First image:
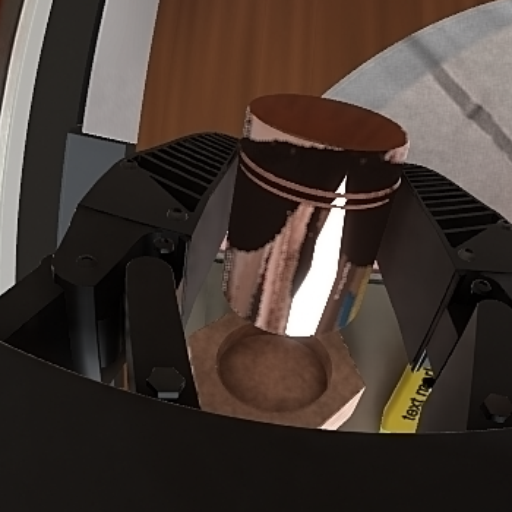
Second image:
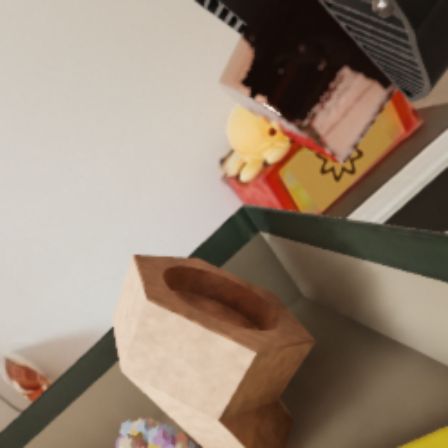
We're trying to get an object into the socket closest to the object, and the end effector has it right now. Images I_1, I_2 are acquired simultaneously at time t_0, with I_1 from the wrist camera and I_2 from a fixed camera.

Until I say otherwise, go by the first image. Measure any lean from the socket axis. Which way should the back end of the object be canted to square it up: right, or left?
It should be canted left.
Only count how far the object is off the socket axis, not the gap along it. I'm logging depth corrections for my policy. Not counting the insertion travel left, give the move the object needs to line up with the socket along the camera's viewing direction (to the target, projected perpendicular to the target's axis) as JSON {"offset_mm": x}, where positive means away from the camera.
{"offset_mm": 7.1}
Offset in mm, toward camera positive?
7.1 mm
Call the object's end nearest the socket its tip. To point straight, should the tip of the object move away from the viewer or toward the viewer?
away
